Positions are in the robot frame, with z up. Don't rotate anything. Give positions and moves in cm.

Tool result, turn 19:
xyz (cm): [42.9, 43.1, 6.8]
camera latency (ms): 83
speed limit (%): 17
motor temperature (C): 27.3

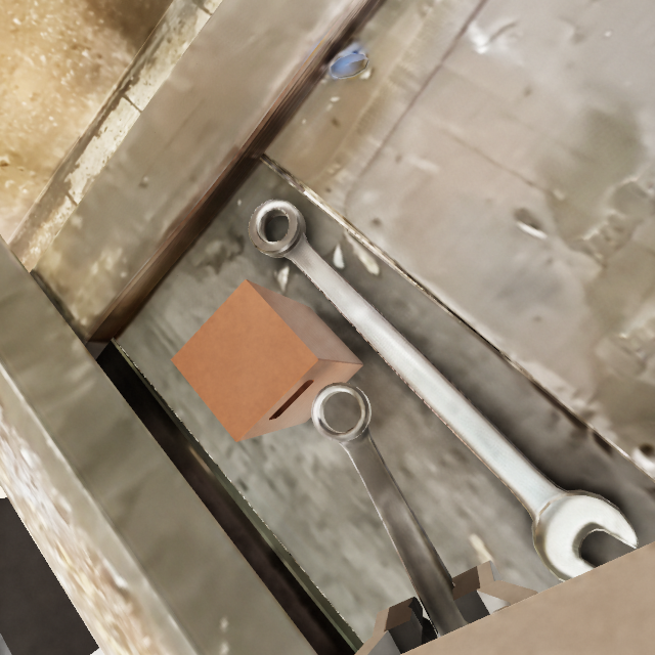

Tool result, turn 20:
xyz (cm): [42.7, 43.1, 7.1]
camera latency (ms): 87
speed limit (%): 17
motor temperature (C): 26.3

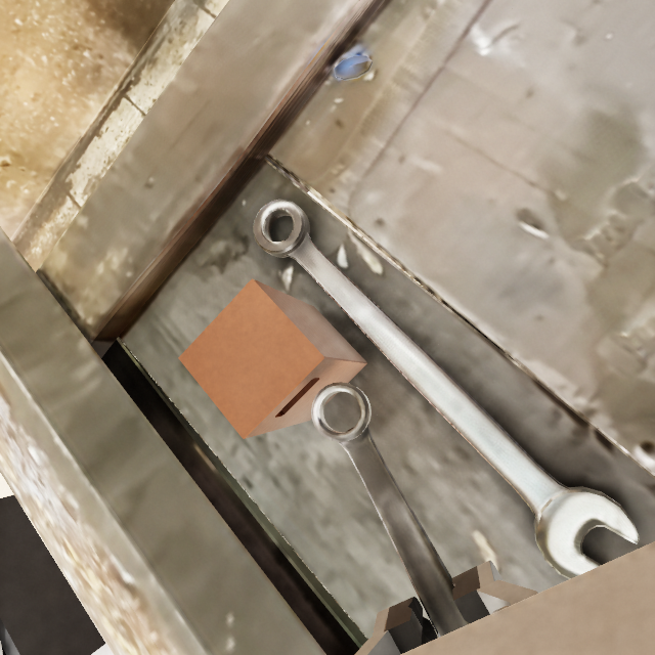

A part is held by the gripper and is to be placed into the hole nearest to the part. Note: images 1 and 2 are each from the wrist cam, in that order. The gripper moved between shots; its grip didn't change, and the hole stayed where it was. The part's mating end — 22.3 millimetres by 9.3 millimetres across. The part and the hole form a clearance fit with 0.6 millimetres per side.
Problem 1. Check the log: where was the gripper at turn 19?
[42.9, 43.1, 6.8]
